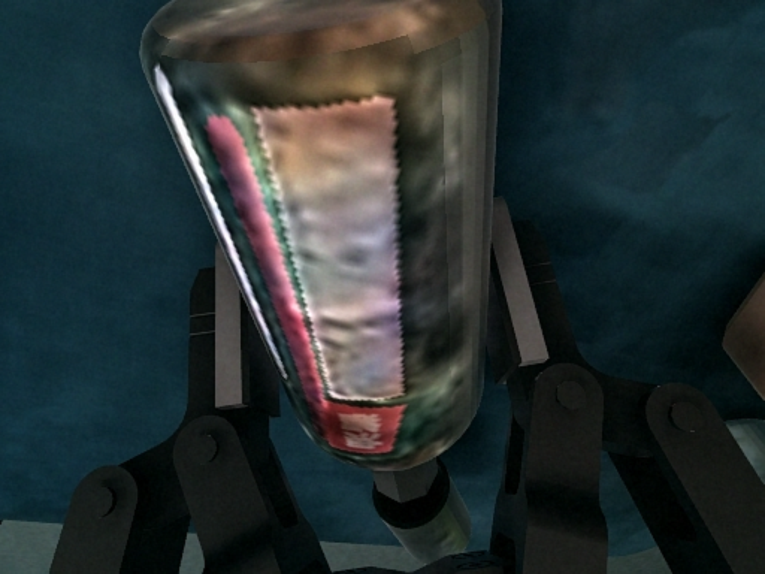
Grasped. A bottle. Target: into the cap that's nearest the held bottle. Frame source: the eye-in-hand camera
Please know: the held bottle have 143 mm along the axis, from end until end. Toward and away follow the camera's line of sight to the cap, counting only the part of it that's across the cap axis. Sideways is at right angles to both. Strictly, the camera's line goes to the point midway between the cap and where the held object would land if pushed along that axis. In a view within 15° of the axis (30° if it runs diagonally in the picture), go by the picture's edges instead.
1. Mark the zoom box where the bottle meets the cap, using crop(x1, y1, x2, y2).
crop(280, 304, 550, 574)
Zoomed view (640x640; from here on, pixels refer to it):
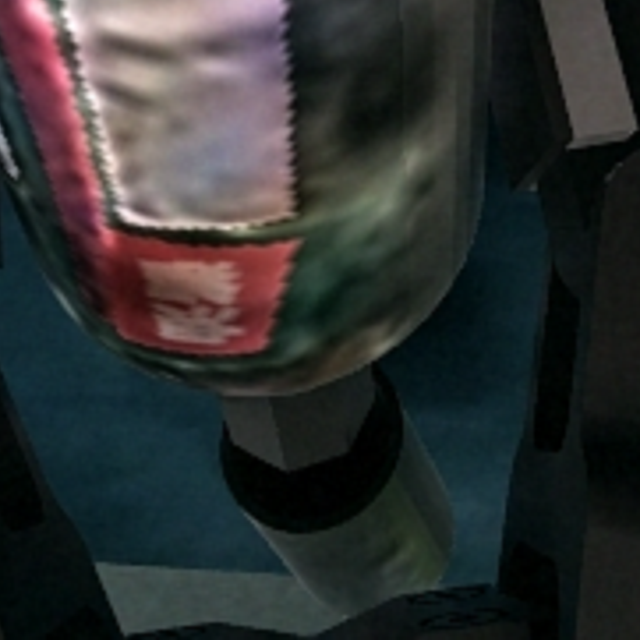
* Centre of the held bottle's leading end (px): (295, 392)
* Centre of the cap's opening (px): (309, 434)
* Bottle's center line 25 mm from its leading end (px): (279, 303)
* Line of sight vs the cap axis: 31°
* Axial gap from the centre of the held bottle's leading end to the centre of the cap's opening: 6 mm
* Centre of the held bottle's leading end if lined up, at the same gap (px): (297, 416)
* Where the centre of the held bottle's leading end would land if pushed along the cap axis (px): (307, 411)
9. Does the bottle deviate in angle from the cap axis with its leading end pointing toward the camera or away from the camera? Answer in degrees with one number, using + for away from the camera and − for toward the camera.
9
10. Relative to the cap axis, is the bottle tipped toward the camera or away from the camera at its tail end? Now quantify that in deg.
Toward, 9°
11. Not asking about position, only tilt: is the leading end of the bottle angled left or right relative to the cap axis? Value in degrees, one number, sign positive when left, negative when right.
10
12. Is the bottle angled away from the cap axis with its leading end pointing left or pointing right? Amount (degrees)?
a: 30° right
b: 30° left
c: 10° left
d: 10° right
c
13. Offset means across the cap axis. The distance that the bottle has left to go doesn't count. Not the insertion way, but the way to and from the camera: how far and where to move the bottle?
3 mm closer to the camera
